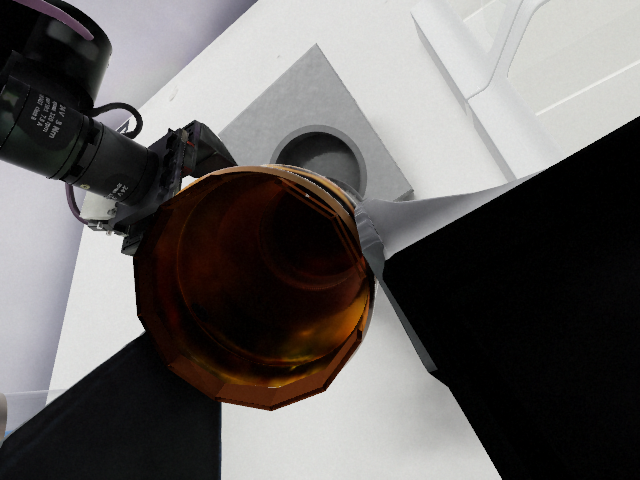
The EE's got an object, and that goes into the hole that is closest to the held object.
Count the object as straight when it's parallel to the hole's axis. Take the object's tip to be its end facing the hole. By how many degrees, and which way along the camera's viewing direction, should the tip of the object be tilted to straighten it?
7° toward the camera
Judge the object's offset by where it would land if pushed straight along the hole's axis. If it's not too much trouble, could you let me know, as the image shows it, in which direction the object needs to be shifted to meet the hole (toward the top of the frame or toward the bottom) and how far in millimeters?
Toward the top of the frame, 34.1 mm
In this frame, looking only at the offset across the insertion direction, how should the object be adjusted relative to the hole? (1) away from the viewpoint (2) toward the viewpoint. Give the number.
1
